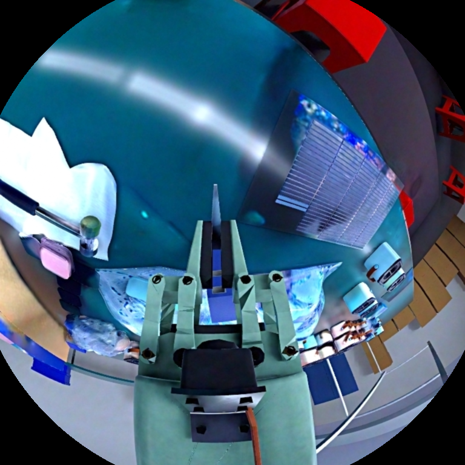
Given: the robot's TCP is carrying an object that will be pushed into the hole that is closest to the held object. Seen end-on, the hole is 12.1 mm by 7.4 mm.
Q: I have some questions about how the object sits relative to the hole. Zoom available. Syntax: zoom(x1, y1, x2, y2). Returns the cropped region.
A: zoom(170, 200, 270, 300)
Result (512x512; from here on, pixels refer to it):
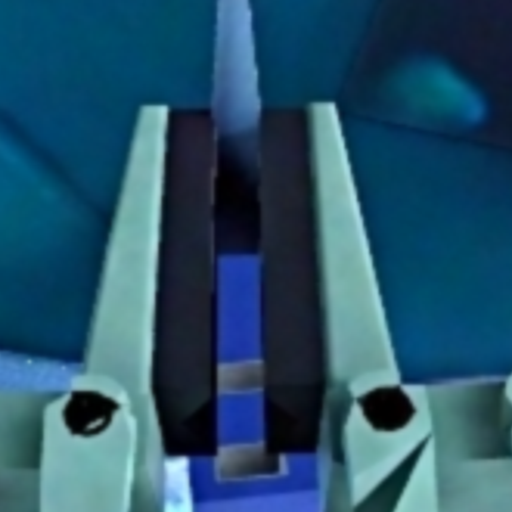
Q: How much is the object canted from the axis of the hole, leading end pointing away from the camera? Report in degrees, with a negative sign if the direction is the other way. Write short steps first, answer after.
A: Leading end at (239, 248)
30 mm back along its center line: (235, 108)
If it were straight, that would be at (233, 108)
The difference has a component of 0.2 px towards the camera
At about 3.53 px/mm, that's 0.2 / 3.53 = 0.1 mm
Its rear end leans asin(0.1 / 30) = 0° that way
Answer: 0
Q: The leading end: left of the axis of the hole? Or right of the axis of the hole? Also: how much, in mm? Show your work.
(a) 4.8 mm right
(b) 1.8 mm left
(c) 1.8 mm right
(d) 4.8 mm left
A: Leading end at (239, 248), hole at (238, 377)
Gap along the axis ≈ 38.2 mm
Pushed straight in, it lands at (247, 383)
Its miss has a component of 8.5 px right
Scale that way ≈ 4.81 px/mm
Offset = 8.5 / 4.81 = 1.8 mm
Answer: c
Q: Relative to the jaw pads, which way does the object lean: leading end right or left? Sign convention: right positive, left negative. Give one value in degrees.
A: 1
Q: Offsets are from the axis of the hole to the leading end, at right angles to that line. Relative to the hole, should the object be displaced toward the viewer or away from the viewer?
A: Away from the viewer
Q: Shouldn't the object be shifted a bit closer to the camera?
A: No
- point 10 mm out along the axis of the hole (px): (236, 346)
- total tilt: 1°
